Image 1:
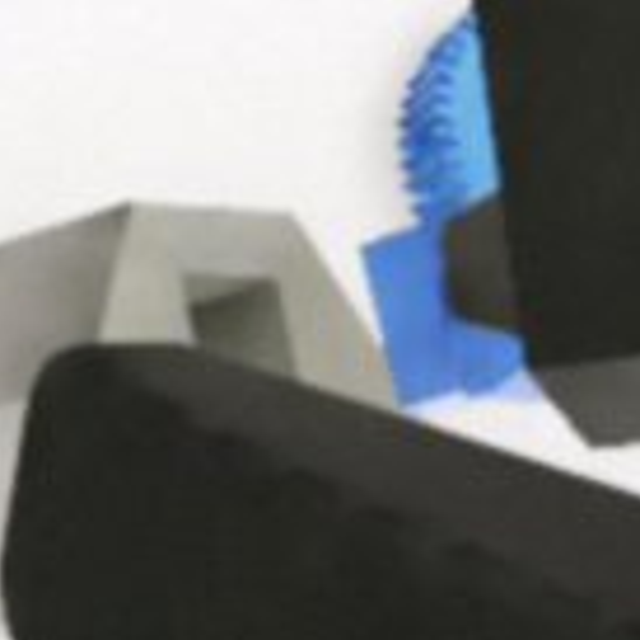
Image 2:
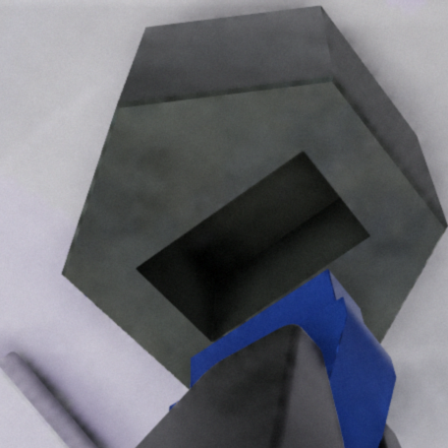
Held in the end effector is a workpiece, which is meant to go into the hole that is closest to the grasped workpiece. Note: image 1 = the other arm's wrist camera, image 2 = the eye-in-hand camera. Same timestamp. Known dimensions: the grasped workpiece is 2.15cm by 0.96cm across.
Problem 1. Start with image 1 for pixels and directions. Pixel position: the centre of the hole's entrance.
[253, 389]
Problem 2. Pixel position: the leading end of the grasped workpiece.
[400, 329]
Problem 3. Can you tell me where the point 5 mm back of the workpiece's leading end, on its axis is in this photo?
[441, 315]
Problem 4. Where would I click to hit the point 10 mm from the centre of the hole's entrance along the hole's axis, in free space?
[329, 370]
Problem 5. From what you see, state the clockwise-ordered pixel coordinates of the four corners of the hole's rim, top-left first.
[178, 271], [277, 276], [328, 508], [228, 506]
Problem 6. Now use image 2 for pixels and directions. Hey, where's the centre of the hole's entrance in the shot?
[254, 252]
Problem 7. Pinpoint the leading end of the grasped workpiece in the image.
[275, 333]
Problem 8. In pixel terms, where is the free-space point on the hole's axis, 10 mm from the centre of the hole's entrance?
[253, 295]
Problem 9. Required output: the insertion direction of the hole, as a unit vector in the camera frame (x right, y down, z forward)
[-0.07, -0.54, 0.84]
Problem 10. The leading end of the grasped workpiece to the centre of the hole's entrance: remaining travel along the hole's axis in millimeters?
19 mm
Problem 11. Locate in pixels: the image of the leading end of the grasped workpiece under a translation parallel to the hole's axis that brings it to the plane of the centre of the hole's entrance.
[274, 245]
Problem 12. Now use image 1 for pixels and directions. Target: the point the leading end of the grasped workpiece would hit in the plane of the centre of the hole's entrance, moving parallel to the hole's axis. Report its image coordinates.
[253, 366]
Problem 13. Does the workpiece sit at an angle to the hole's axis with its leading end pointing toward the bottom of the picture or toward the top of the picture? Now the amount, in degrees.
down, 3°
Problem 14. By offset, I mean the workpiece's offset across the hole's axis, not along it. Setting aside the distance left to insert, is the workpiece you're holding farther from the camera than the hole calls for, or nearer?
Farther
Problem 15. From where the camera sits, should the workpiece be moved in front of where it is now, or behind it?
in front
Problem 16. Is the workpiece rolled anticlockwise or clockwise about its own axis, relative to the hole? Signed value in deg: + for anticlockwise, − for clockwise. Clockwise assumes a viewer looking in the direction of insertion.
-2
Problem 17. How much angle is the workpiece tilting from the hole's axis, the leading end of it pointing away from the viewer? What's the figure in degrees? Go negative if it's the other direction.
-1
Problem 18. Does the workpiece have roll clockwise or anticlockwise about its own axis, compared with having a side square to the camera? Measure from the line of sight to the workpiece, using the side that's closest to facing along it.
clockwise
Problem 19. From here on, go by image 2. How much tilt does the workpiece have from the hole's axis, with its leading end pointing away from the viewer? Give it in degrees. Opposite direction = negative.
2
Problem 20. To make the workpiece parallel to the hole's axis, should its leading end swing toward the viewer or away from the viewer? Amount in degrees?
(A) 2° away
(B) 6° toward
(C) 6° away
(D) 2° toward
D
